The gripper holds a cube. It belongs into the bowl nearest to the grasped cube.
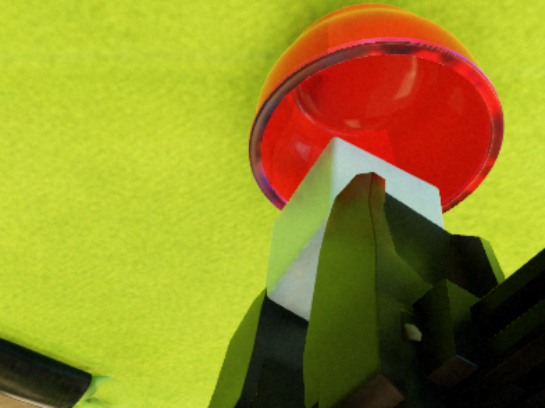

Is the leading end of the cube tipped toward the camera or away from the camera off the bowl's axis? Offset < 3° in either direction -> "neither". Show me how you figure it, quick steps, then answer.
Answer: If it were straight, the cube would be seen about 46° from end-on
It's seen about 37° from end-on
Its tail end leans 46 - 37 = 9° toward the camera, so its leading end points away from the camera
So: Away
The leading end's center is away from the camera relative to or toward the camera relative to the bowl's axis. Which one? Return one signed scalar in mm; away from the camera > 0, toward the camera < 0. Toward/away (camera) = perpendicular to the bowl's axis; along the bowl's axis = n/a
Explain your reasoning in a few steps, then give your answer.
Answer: Leading end at (353, 205), bowl at (375, 151)
Gap along the axis ≈ 3.7 mm
Pushed straight in, it lands at (351, 191)
Its miss has a component of 35.7 px away from the camera
Scale that way ≈ 3.75 px/mm
Offset = 35.7 / 3.75 = 9.5 mm
So: 9.5
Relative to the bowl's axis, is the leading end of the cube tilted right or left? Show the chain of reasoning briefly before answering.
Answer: Leading end at (353, 205)
10 mm back along its center line: (353, 237)
If it were straight, that would be at (358, 243)
The difference has a component of 3.8 px left
At about 5.43 px/mm, that's 3.8 / 5.43 = 0.7 mm
Its tail end leans asin(0.7 / 10) = 4° that way, so its leading end points right
So: Right
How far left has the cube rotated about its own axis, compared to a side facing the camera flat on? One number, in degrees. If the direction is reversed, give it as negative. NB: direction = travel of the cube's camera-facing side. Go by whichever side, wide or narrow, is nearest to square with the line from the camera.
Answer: -32
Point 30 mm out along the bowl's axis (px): (394, 276)
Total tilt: 11°
